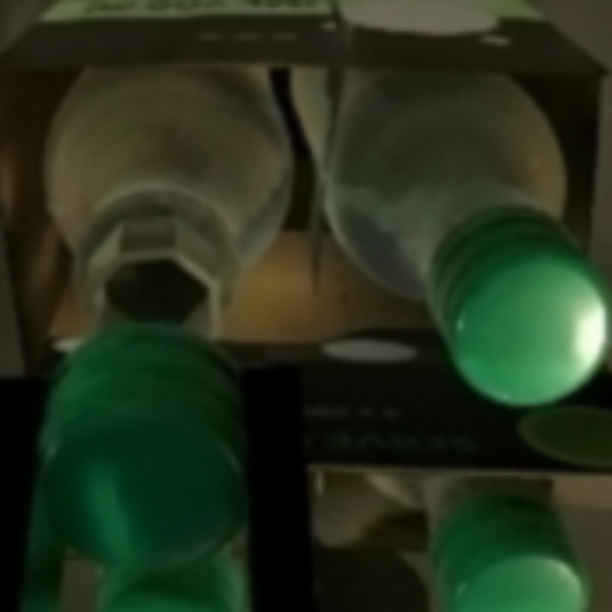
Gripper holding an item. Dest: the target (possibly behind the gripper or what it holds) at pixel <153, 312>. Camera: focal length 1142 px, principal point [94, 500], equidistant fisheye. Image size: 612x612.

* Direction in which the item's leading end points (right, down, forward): [0.07, -0.61, 0.79]
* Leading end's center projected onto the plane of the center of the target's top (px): [156, 323]
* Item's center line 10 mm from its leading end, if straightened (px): [146, 452]
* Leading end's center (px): [150, 409]
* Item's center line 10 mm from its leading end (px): [147, 457]
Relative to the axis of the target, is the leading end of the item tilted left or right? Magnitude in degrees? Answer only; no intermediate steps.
Left, 1 degree
